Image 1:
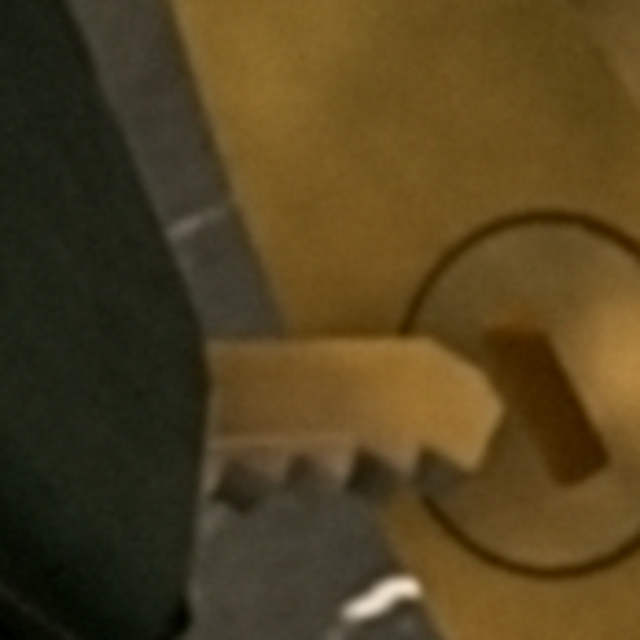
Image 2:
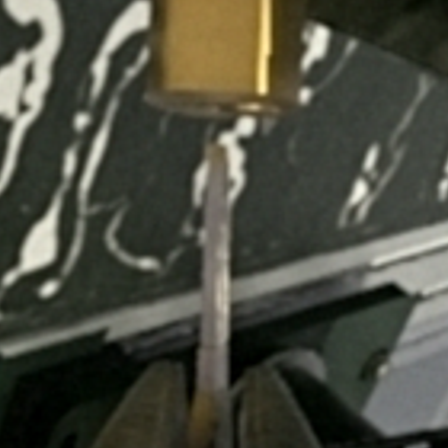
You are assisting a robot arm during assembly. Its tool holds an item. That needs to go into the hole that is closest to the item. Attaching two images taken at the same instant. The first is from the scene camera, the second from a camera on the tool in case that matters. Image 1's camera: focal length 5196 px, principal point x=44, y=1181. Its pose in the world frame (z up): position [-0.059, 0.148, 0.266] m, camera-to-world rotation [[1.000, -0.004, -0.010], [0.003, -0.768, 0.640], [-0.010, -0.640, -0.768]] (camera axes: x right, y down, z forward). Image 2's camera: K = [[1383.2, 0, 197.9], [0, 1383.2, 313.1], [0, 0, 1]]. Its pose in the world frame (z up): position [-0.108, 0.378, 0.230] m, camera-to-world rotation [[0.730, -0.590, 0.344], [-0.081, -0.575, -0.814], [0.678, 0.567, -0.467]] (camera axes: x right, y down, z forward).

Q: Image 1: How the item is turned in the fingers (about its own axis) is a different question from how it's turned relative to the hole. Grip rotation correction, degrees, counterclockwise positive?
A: -10°
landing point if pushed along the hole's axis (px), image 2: x=220, y=109
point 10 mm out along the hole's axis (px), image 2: x=220, y=207
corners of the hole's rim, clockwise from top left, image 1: x=472, y=332, x=526, y=293, x=617, y=461, x=563, y=499
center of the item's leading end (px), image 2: x=218, y=144
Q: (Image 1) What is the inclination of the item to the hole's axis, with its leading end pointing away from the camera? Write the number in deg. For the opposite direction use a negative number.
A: 0
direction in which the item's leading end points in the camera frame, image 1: [0.60, -0.15, 0.79]
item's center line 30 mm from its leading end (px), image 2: x=210, y=434
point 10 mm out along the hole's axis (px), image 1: x=378, y=419
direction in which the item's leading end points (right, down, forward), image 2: [0.03, -1.00, -0.06]
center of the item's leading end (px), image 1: x=471, y=402
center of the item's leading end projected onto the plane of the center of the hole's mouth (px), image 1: x=529, y=394
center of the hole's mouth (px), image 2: x=224, y=109
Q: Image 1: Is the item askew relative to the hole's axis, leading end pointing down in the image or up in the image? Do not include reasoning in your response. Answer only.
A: down
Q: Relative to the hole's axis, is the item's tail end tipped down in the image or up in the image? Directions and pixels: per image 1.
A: up
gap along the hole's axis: 3.6 mm
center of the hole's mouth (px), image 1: x=544, y=396
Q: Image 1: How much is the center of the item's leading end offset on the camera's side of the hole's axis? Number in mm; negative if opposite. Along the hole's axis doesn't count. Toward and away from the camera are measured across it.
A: -0.6
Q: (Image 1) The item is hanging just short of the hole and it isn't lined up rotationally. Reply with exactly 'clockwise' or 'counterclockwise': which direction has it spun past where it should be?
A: counterclockwise
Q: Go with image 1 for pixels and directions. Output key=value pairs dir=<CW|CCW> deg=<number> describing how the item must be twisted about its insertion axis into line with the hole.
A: dir=CW deg=8
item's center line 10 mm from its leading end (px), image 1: x=295, y=411
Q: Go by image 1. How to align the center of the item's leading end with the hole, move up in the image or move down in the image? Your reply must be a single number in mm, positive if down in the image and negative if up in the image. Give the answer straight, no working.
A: +0.1
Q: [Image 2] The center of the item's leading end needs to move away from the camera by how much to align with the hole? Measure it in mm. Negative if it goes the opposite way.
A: +0.3
